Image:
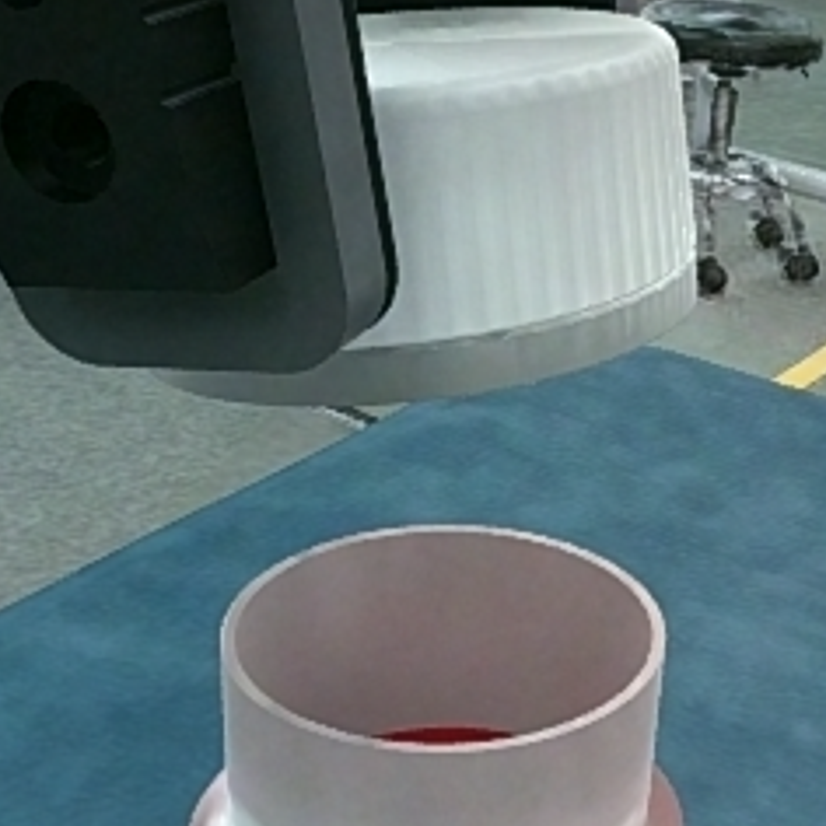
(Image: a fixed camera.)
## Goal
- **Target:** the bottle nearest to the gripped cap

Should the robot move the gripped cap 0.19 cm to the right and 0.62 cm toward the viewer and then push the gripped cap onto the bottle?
No. Swing the gripped cap's back end 9° to the right and 5° toward the viewer, pivoting on its bottom. Then make that move, and push it straight on.
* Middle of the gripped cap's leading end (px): (426, 315)
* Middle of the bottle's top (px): (449, 624)
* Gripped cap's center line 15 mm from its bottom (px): (395, 113)
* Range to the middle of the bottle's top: 13.6 cm
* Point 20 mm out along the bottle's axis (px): (452, 395)
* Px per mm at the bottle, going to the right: 12.8
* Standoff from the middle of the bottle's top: 2.37 cm
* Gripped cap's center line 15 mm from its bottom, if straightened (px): (427, 117)
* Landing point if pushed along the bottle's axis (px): (425, 584)
